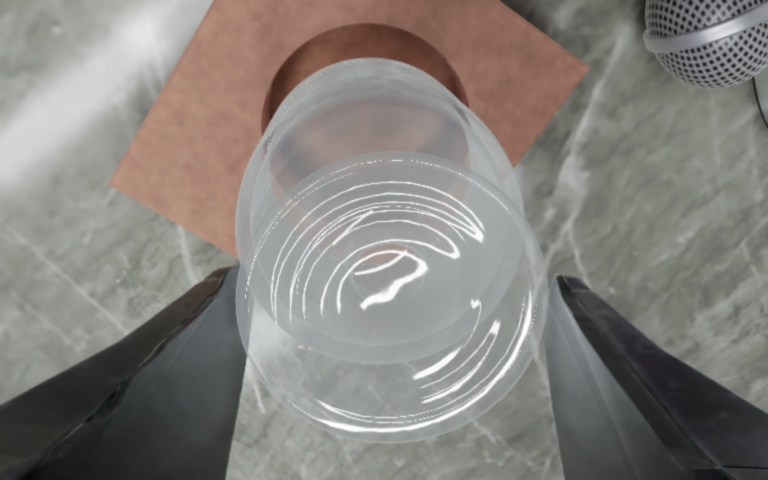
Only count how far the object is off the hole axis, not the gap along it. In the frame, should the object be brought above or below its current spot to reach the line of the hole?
Above

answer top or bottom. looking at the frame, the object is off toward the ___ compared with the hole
bottom

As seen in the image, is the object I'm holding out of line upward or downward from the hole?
downward

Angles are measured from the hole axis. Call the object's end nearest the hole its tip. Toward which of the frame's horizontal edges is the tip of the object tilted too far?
Toward the bottom edge

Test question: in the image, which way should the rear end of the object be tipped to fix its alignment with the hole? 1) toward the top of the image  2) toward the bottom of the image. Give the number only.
2
